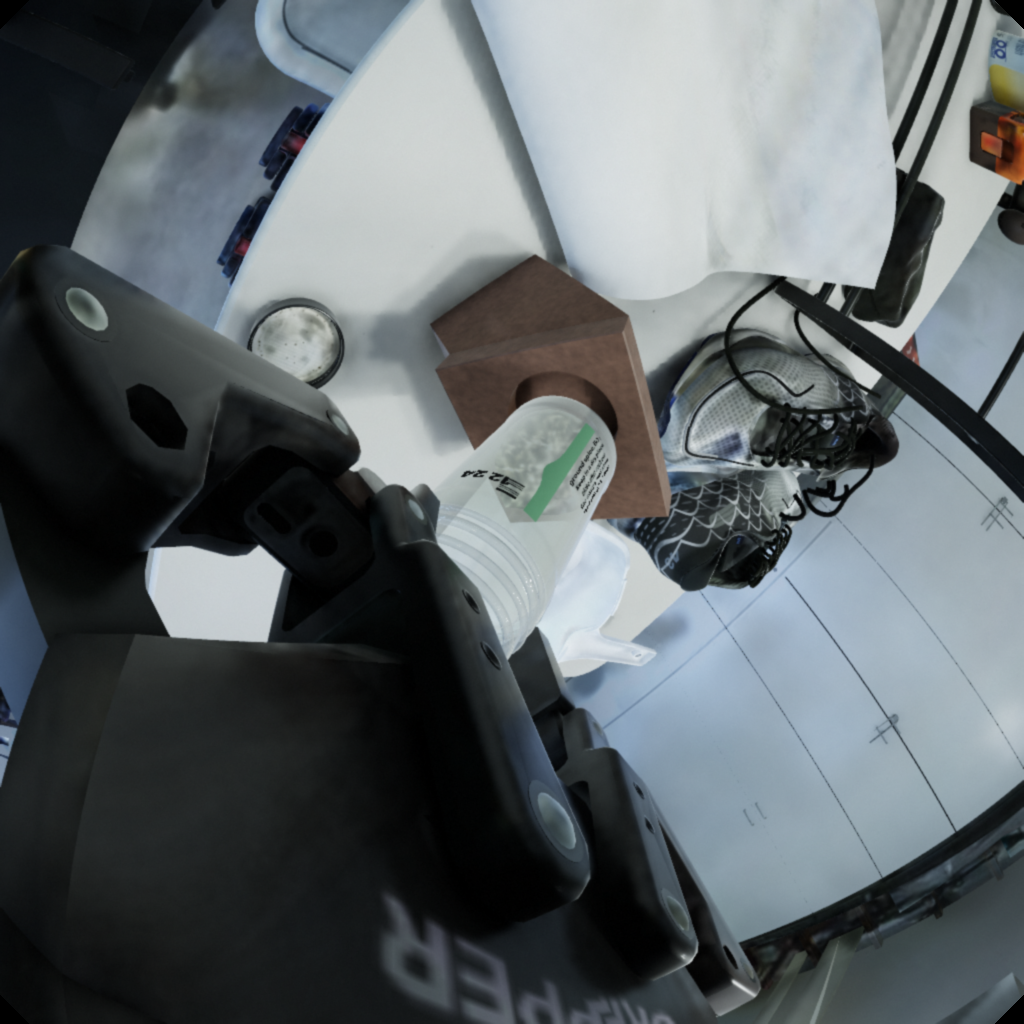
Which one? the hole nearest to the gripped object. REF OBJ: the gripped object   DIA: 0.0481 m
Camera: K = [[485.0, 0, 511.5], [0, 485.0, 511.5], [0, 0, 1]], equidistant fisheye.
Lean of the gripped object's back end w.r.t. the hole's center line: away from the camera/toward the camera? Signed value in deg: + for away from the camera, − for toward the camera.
-9

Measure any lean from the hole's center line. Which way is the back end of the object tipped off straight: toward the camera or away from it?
The back end is tipped toward the camera.

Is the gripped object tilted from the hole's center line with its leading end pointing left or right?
Right

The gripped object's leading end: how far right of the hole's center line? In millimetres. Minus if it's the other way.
4.3

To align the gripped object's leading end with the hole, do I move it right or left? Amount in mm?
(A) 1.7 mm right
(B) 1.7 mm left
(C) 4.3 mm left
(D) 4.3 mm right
C
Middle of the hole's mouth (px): (561, 421)
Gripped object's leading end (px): (560, 449)
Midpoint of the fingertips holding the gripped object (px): (458, 585)
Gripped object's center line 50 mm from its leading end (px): (512, 514)
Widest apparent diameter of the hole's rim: 113 px
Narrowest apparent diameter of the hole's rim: 90 px
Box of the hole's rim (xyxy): [508, 371, 617, 465]
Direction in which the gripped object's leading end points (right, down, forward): [0.39, -0.52, 0.76]
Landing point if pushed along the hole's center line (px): (570, 425)
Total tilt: 11°
